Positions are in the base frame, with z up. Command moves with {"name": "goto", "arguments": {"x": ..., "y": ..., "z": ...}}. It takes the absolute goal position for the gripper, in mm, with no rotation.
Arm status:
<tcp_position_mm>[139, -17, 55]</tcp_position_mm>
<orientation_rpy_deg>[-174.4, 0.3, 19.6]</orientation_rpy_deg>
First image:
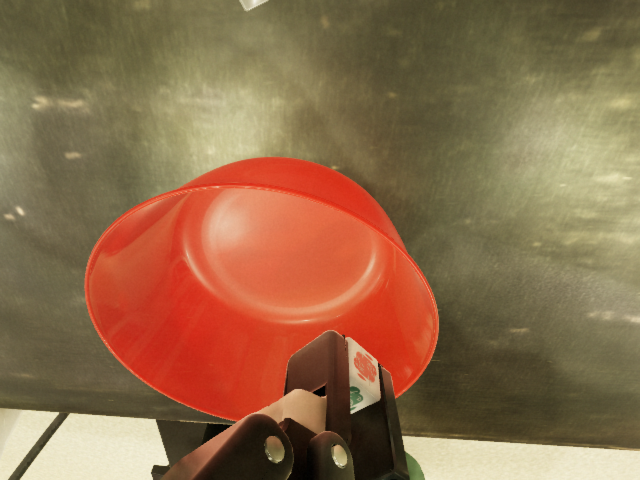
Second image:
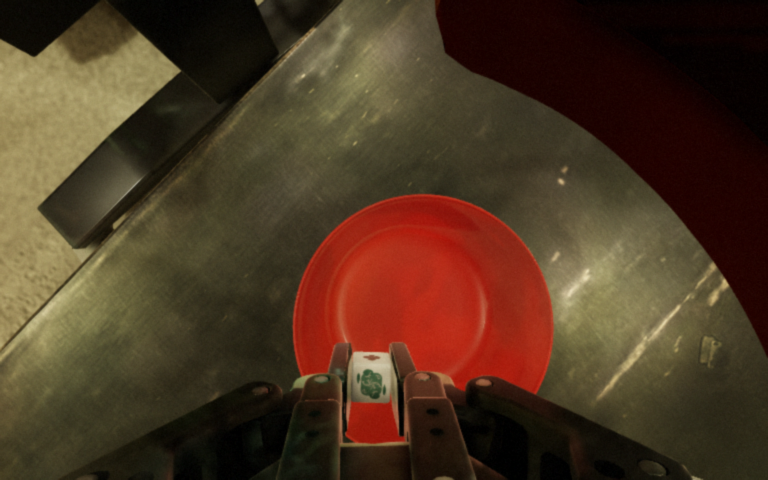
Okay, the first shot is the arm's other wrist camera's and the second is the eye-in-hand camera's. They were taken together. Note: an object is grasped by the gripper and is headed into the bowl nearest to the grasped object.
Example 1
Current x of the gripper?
139
